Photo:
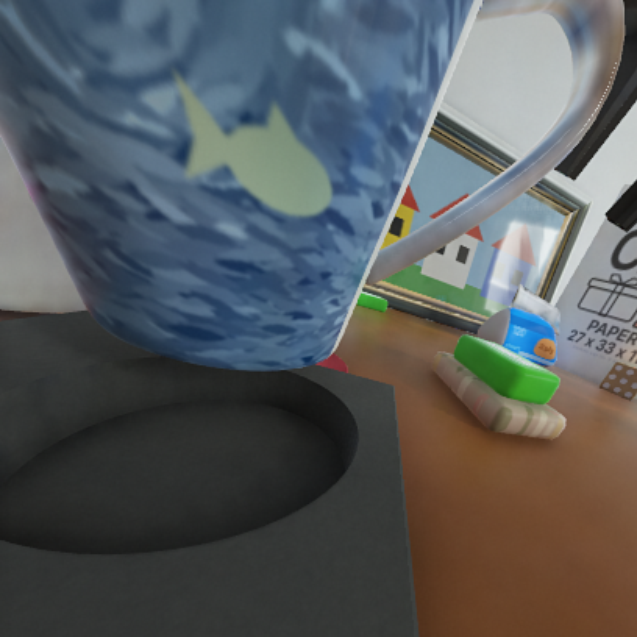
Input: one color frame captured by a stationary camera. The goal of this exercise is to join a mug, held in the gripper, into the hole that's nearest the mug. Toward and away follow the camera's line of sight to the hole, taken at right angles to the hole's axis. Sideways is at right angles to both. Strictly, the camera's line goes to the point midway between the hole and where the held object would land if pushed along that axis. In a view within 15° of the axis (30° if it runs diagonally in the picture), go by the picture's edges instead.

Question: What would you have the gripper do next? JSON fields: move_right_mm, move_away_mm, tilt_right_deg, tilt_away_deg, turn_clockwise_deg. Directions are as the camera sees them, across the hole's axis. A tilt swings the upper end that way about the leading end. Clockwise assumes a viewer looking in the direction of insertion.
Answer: {"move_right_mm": -4.0, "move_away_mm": -34.8, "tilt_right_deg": 1, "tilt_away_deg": 5, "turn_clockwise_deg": 0}
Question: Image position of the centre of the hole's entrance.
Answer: (219, 413)
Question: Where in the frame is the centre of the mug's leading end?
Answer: (239, 325)
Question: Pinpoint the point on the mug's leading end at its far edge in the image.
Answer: (238, 297)
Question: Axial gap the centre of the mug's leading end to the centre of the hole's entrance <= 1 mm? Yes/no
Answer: No
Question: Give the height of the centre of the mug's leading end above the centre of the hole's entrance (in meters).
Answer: 0.0125
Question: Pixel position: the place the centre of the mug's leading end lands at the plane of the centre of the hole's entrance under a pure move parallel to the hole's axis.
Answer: (237, 360)
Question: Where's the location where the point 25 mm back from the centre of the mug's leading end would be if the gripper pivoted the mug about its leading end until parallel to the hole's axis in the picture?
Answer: (243, 243)
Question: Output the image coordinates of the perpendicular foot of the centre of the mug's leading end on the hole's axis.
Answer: (220, 367)
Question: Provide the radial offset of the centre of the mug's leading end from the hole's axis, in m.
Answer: 0.0350
